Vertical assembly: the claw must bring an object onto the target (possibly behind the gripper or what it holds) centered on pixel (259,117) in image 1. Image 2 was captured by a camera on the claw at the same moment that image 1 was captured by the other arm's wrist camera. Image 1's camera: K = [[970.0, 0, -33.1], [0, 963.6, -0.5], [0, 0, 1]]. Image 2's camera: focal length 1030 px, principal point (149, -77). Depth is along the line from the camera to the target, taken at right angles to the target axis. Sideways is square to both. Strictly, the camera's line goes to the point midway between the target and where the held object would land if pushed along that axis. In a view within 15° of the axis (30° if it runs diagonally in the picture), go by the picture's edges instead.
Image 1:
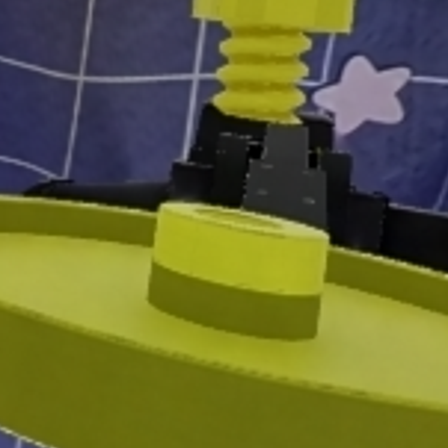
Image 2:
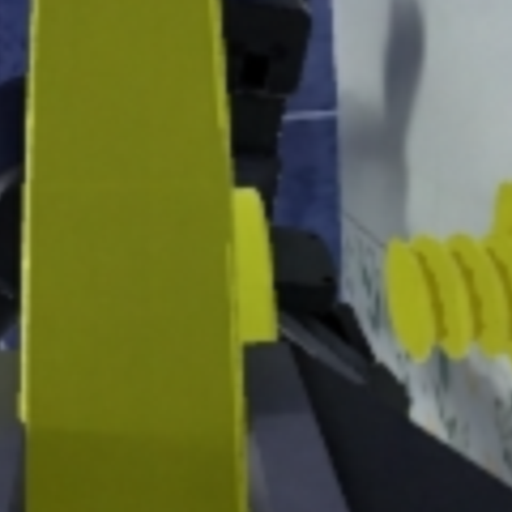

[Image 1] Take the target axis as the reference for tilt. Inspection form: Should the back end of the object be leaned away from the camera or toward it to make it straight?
The back end should be leaned 3.5° away from the camera.
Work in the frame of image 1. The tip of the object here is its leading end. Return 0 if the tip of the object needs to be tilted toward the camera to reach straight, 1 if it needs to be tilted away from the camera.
0
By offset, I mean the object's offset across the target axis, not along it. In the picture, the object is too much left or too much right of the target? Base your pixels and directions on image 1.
Too much left
